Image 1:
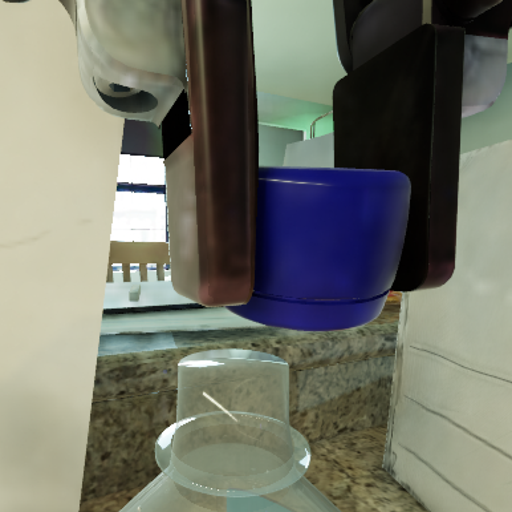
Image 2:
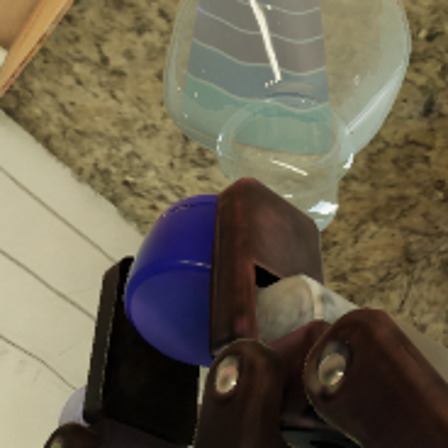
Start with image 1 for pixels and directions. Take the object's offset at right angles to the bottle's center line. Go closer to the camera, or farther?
Farther.
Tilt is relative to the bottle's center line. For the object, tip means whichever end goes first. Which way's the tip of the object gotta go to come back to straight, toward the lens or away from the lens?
Toward
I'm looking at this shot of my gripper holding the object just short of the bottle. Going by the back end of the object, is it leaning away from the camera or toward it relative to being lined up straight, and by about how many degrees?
Toward the camera, 11°
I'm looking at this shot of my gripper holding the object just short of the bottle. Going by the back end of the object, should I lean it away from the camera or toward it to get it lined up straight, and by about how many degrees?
Away from the camera, 11°
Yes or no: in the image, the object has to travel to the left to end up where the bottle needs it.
Yes
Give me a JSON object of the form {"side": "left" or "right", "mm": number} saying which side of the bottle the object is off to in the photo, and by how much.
{"side": "right", "mm": 11}
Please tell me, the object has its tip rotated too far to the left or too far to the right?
Too far to the left.
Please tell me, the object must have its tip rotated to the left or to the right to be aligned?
To the right.
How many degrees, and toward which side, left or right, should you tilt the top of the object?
3 degrees, left
